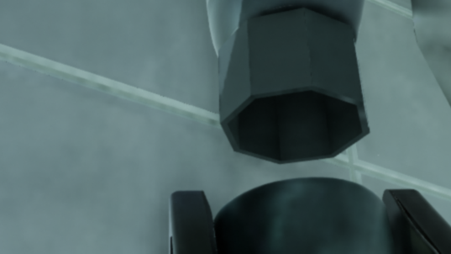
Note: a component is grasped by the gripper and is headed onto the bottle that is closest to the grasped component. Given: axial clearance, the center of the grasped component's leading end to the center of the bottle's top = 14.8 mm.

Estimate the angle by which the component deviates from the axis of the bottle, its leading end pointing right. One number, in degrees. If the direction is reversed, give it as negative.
-3
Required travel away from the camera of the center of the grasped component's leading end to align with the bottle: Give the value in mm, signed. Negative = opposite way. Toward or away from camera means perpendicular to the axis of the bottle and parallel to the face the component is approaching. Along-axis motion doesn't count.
-10.2
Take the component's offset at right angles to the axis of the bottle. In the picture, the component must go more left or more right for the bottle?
More right
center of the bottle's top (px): [295, 128]
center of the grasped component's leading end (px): [296, 214]
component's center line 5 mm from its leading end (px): [300, 236]
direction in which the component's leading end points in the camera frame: [-0.01, -0.81, 0.59]
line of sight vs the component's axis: 65°
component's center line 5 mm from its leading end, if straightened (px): [298, 237]
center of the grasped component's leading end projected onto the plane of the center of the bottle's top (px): [291, 152]
